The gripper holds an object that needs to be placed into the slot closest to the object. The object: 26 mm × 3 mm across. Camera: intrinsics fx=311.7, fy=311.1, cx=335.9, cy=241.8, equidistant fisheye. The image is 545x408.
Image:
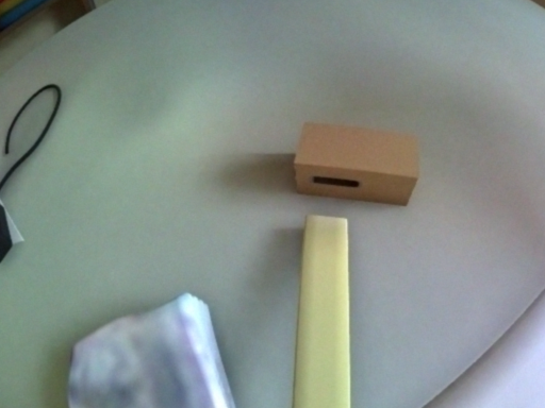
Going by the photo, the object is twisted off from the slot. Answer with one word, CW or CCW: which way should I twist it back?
CCW
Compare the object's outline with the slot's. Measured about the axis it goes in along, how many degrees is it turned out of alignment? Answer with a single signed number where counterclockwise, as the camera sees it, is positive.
-5 degrees
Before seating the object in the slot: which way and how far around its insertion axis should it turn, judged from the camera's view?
counterclockwise 5°
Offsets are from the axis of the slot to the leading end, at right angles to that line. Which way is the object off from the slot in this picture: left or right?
left
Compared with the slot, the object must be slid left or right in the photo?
Right
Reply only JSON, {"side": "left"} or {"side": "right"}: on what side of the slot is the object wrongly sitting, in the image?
{"side": "left"}
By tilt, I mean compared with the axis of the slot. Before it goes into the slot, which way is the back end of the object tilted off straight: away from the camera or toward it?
The back end is tilted 11° toward the camera.
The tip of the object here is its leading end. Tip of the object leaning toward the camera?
No
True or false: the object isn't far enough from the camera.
False
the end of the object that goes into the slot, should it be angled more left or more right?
right
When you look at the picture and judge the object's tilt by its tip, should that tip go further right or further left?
The tip should go further right.
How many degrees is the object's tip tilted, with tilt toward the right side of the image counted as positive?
-5°
